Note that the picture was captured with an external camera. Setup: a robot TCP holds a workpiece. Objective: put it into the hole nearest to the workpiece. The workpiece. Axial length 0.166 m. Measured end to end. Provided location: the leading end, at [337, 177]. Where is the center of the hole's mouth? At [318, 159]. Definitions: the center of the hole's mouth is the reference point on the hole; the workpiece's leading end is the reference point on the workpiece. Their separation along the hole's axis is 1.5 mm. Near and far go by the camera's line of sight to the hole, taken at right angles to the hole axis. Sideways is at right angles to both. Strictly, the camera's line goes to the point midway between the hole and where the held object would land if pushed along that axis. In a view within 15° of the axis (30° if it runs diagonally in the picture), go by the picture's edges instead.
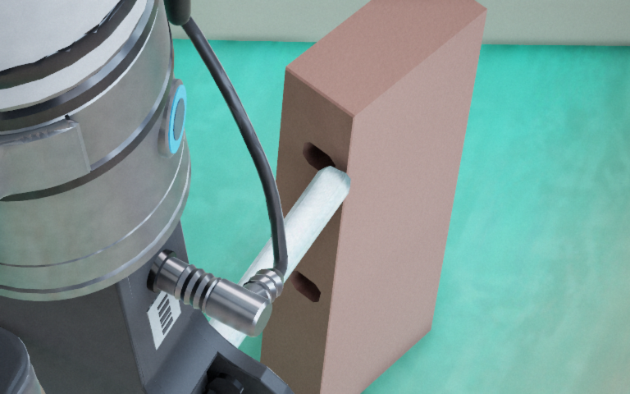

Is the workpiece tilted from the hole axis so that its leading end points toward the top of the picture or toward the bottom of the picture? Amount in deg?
12° up
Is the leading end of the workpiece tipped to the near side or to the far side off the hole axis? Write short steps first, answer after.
If it were straight, the workpiece would be seen about 59° from end-on
It's seen about 56° from end-on
Its back end leans 59 - 56 = 3° to the near side, so its leading end points to the far side
So: Far side
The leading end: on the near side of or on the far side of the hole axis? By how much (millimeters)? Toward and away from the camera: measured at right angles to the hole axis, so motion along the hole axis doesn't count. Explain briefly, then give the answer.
Leading end at [337, 177], hole at [318, 159]
Gap along the axis ≈ 1.5 mm
Pushed straight in, it lands at [341, 174]
Its miss has a component of 8.1 px to the near side
Scale that way ≈ 1.87 px/mm
Offset = 8.1 / 1.87 = 4.3 mm
So: 4.3 mm to the near side
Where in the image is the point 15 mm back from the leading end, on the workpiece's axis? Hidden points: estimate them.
[310, 214]
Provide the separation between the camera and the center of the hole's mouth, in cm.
67.8 cm
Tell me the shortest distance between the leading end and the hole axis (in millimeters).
8.3
